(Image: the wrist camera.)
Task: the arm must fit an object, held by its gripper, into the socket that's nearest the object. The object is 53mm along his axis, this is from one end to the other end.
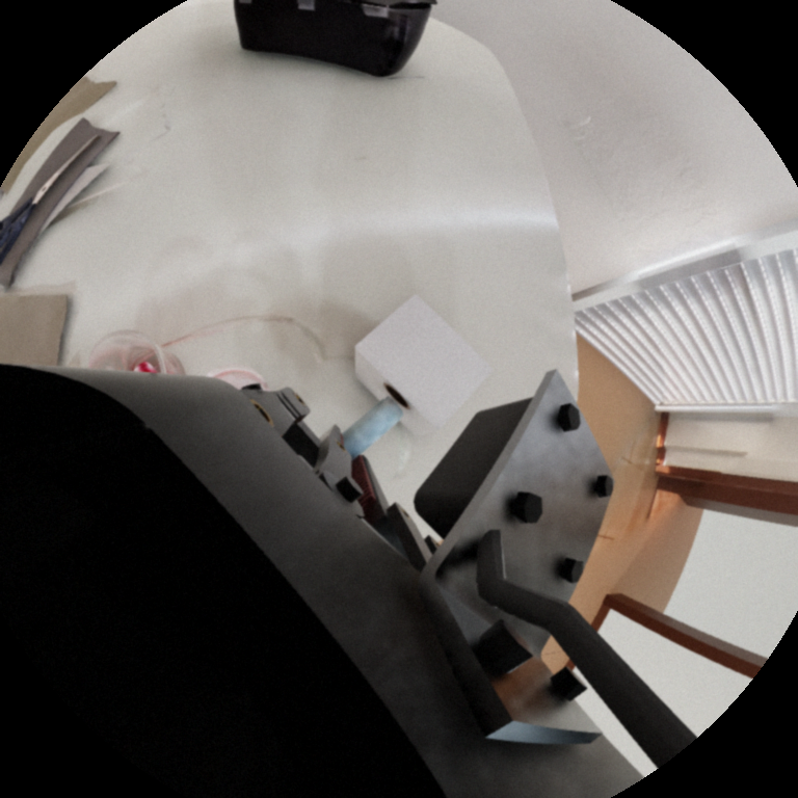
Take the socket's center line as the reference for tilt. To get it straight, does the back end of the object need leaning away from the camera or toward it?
Toward the camera

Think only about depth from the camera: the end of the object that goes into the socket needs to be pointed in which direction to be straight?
Away from the camera

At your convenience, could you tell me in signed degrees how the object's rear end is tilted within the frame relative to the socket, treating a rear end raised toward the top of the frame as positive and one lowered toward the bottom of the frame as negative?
+3.7°

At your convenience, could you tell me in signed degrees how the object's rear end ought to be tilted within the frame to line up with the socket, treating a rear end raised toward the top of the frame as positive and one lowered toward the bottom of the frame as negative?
-3.7°

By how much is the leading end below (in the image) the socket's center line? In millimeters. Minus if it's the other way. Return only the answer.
3.3

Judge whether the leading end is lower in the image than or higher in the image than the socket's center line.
lower

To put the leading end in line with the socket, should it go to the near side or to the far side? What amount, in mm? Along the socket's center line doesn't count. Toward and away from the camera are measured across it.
Can't tell exactly from this view: somewhere between 13.0 mm to the near side and 1.0 mm to the near side. I'd look again from closer, or from another side.

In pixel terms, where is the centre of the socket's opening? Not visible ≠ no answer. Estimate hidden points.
[396, 396]

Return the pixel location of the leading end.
[396, 404]

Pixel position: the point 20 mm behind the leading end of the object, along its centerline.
[370, 427]

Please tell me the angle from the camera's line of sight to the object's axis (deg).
82.1

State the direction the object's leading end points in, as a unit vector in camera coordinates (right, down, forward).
[0.75, -0.65, 0.15]

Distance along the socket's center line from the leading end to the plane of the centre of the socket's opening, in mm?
2.5 mm

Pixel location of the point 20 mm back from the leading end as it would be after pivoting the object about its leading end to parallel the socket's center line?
[372, 429]

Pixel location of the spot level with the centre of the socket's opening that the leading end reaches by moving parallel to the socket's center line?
[399, 401]
